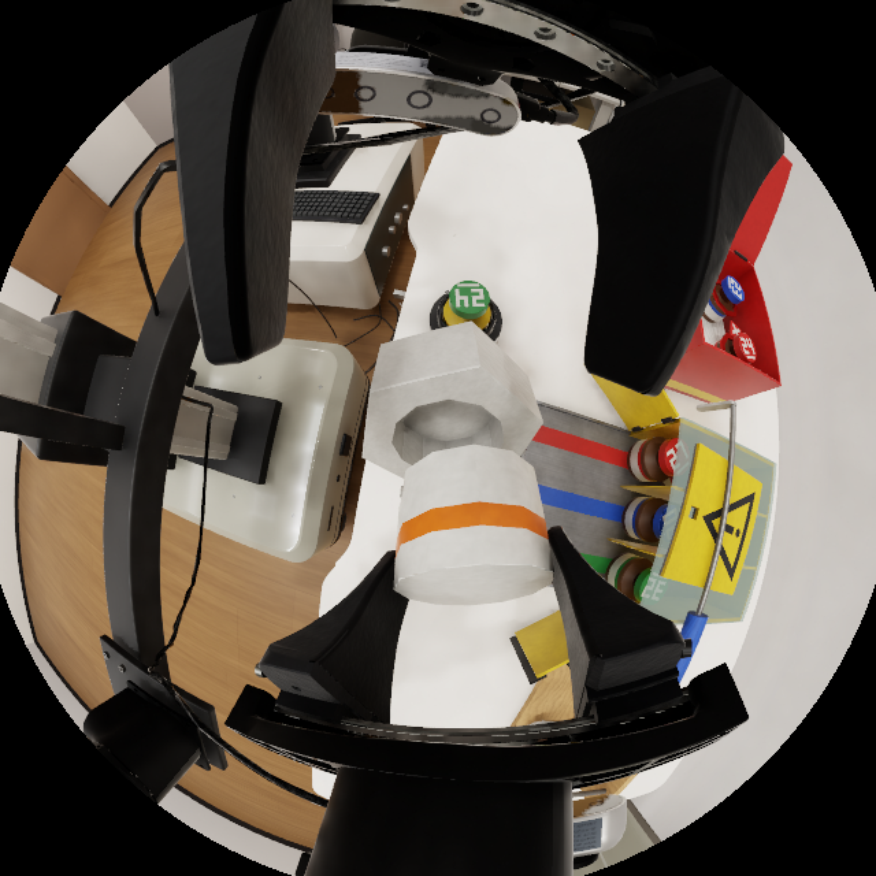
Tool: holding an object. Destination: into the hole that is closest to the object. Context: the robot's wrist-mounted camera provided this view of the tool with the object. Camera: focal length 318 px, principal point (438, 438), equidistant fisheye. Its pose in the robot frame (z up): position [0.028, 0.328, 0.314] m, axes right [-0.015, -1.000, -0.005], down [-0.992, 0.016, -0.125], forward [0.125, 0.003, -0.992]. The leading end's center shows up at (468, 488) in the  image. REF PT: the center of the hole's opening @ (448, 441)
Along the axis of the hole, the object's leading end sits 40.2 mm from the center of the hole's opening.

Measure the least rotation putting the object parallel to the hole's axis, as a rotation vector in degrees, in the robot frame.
[0, -1, 0]
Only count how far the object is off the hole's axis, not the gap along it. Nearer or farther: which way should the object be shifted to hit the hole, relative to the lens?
Farther
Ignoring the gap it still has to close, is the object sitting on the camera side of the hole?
Yes
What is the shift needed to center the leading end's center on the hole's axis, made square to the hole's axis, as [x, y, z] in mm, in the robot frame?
[-7.4, 8.2, -10.9]
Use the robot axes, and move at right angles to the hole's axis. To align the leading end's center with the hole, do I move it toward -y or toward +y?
+y
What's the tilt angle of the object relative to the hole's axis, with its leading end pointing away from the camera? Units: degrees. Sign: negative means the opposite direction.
1
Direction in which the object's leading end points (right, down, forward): [0.00, -0.75, 0.67]
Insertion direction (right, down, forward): [-0.01, -0.75, 0.66]
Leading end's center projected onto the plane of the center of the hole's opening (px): (463, 426)
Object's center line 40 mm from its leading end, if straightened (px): (474, 570)
